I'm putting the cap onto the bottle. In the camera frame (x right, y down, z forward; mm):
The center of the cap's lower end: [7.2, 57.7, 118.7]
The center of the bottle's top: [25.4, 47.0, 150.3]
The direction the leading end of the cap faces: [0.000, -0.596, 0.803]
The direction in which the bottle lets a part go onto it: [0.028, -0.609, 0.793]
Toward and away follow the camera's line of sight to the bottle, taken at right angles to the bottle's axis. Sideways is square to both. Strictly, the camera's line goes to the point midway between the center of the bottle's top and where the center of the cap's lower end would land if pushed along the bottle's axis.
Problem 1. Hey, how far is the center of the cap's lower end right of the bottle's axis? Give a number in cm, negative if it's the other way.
-1.6

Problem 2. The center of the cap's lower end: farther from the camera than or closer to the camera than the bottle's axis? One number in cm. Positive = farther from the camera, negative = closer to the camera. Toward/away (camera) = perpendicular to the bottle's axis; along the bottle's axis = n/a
-1.3

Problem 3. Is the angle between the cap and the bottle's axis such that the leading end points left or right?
Left

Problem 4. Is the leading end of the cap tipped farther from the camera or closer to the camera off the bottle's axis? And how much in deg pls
1° farther
